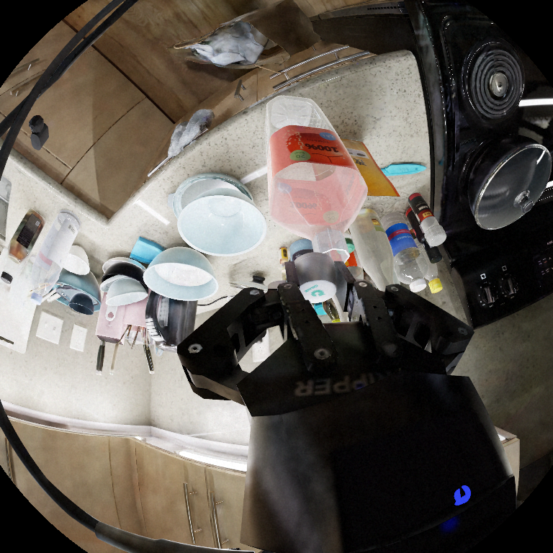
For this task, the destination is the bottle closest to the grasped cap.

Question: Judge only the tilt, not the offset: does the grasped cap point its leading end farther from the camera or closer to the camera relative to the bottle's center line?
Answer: Farther
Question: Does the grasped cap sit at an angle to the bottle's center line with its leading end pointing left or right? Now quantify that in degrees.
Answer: Right, 1 deg
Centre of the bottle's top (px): (332, 258)
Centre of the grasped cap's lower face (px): (312, 266)
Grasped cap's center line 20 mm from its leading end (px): (315, 288)
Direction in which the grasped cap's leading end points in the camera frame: [-0.01, -0.79, 0.61]
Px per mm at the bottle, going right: 1.3
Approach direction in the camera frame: [-0.06, -0.86, 0.50]
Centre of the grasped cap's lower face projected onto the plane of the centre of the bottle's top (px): (311, 261)
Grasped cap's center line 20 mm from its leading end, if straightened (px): (316, 290)
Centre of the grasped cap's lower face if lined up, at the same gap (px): (334, 264)
